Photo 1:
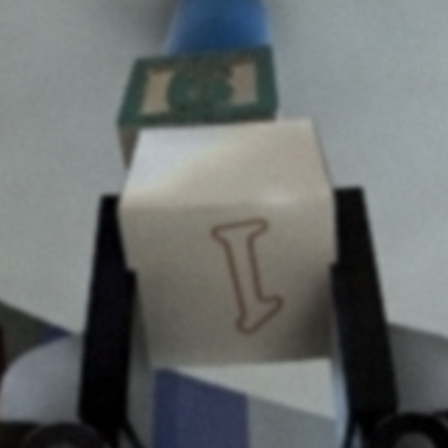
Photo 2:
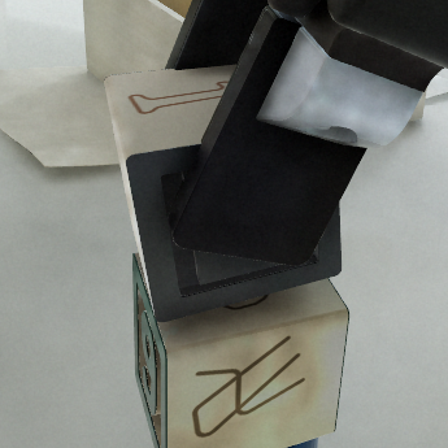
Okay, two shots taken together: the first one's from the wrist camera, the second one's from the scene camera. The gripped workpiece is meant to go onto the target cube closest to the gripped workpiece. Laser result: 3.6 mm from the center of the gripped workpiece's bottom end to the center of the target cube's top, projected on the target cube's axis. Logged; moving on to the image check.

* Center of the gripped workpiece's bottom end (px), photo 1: [233, 198]
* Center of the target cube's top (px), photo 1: [207, 189]
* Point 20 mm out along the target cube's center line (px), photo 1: [203, 255]
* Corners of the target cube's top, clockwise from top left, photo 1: [114, 125], [279, 109], [295, 244], [144, 257]
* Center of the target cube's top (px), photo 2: [240, 280]
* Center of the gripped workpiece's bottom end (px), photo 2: [234, 249]
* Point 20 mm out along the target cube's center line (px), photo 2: [243, 184]
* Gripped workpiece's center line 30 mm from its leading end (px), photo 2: [218, 101]
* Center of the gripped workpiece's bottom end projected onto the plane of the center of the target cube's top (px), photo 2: [234, 265]
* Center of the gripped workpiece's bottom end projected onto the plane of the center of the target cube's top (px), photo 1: [233, 187]
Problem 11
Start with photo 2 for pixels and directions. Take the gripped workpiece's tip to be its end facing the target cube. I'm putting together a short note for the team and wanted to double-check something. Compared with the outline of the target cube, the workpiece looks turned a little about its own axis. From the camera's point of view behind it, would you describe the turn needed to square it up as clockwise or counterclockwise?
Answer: Counterclockwise
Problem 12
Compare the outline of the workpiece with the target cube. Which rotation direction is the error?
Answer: Clockwise
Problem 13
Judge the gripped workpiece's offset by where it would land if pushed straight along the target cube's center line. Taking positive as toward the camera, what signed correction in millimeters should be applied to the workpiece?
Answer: +4.7 mm
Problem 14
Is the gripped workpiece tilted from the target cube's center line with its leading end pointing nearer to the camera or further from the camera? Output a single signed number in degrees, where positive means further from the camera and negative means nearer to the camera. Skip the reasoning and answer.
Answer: 1
